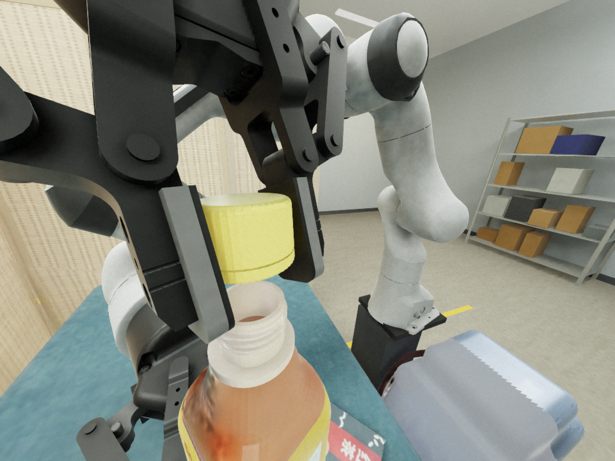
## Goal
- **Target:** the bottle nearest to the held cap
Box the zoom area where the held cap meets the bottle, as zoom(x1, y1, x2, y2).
zoom(140, 180, 340, 380)
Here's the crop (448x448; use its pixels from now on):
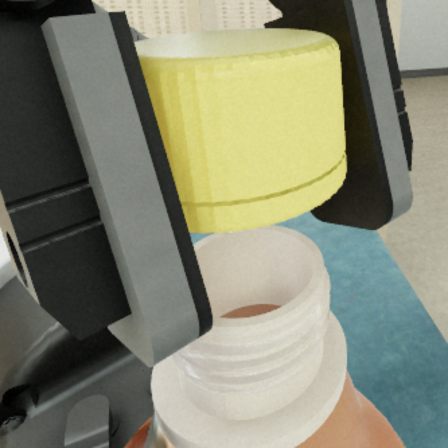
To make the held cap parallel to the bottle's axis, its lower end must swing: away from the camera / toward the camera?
away
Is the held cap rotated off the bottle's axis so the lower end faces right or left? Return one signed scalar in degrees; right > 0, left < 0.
+2.9
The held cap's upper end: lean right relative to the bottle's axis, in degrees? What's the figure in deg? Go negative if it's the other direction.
-2.9
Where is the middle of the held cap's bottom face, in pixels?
(245, 180)
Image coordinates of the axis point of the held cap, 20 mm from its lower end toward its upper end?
(229, 50)
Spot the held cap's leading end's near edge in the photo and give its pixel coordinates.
(248, 233)
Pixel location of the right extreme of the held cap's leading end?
(344, 166)
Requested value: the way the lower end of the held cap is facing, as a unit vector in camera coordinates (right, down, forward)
[0.02, 0.95, 0.30]
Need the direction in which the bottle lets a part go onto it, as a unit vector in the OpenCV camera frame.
[-0.05, 0.93, 0.36]
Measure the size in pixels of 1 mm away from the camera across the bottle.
4.0
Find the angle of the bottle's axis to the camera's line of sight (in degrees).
51.2 degrees
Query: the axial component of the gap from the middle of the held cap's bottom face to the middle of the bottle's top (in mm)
16.4 mm
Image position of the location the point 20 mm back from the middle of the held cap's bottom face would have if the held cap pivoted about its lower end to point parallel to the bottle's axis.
(237, 52)
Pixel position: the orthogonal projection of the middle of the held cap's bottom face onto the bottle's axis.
(243, 180)
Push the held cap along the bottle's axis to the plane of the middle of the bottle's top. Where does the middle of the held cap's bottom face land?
(250, 268)
